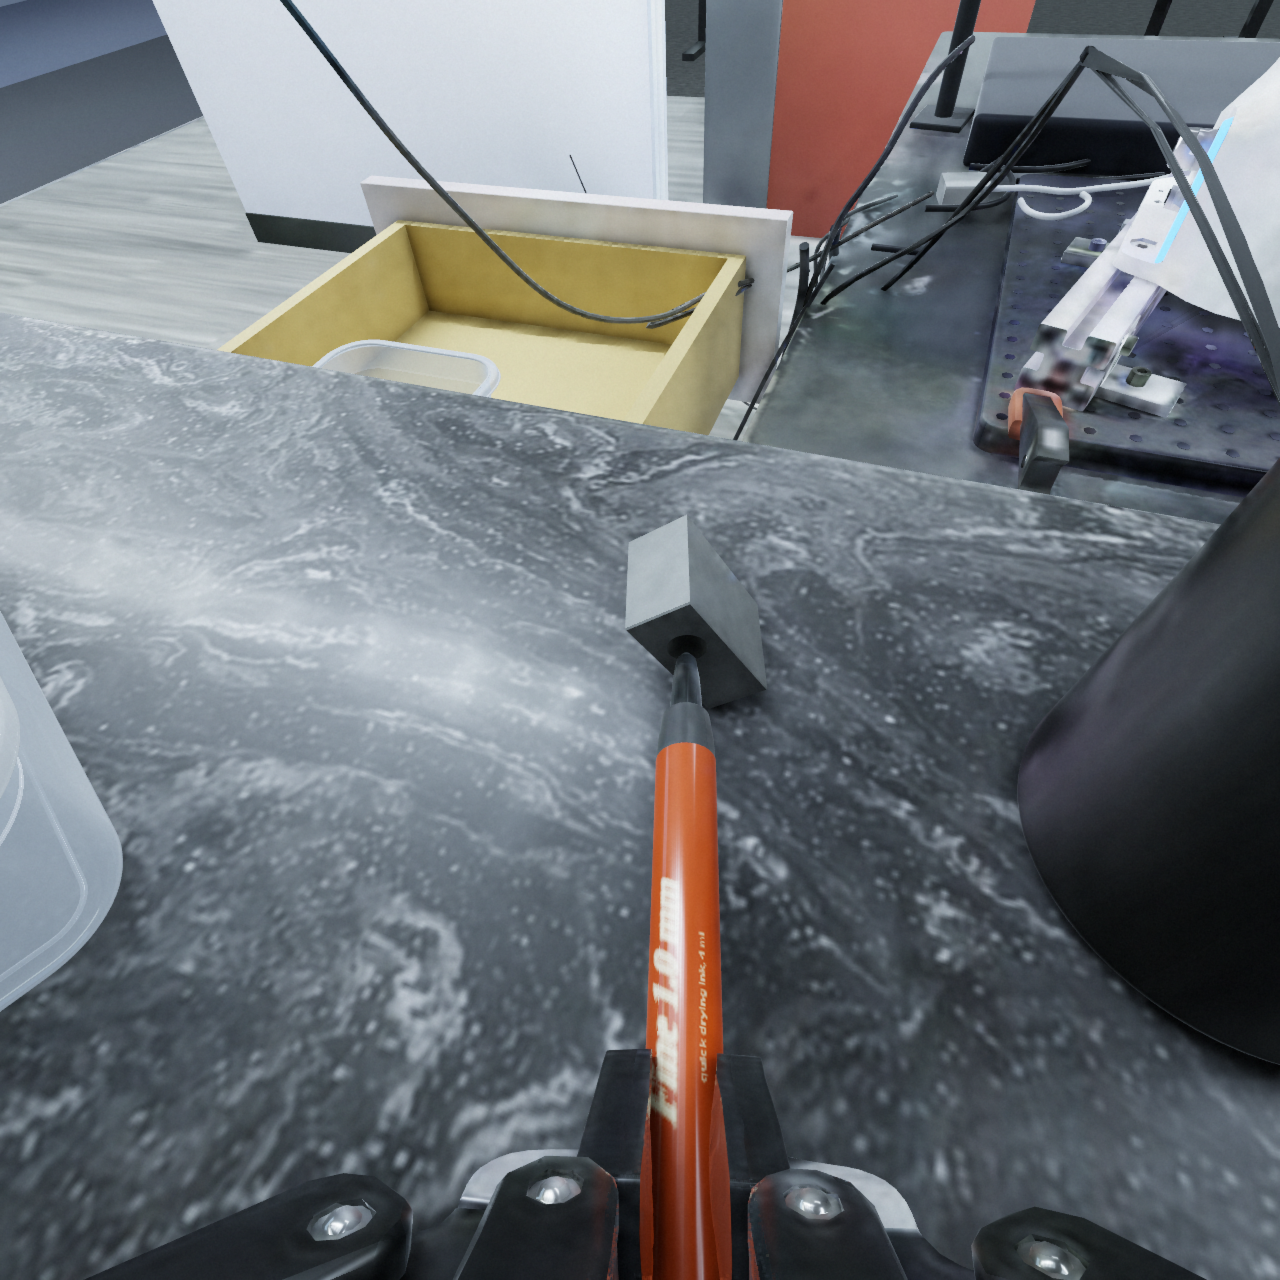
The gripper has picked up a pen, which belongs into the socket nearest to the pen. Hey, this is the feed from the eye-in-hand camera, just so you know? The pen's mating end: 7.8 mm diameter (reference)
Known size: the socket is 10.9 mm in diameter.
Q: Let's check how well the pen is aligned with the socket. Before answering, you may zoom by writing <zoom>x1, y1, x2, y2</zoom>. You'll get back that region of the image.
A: <zoom>610, 610, 760, 760</zoom>
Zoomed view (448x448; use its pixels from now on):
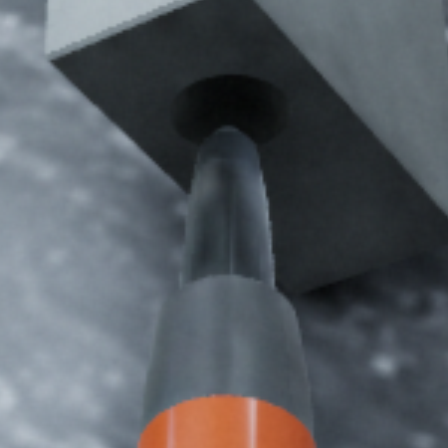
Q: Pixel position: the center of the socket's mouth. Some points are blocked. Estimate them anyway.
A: (230, 113)
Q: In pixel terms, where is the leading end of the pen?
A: (228, 134)
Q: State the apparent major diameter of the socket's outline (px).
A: 122 px
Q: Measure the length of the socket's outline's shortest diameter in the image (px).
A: 75 px
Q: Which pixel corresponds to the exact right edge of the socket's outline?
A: (291, 111)
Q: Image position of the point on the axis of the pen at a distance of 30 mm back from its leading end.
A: (226, 389)
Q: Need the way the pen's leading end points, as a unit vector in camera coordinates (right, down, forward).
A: [0.05, -0.65, 0.76]
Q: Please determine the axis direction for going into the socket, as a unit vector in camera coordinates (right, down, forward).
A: [0.02, -0.78, 0.63]
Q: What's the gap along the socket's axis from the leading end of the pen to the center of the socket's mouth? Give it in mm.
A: 1.9 mm
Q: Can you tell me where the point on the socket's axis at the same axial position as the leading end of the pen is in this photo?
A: (230, 130)
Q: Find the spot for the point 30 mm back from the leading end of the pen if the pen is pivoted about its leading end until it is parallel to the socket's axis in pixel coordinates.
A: (236, 431)
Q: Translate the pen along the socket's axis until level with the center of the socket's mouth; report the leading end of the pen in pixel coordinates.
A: (227, 117)
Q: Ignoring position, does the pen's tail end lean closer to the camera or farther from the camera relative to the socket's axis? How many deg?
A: Closer, 11°
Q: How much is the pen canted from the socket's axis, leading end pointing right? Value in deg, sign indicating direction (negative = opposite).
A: 1
